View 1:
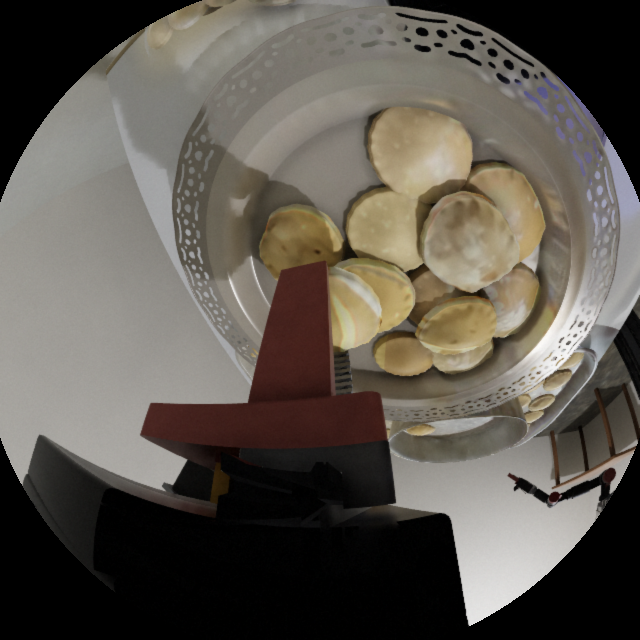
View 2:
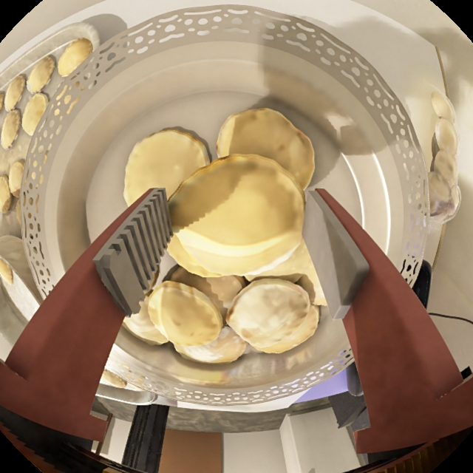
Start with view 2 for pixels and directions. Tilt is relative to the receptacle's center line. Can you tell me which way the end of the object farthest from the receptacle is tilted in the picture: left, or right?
Left

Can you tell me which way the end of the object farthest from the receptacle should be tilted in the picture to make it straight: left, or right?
Right

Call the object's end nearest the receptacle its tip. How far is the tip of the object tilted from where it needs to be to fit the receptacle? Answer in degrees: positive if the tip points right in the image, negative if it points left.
+4°

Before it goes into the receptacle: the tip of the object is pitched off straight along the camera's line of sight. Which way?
Toward the lens

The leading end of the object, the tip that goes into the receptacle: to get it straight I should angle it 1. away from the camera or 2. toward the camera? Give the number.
1

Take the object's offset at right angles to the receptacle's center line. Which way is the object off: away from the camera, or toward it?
toward

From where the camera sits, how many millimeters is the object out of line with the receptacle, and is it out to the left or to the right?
6.1 mm, to the right
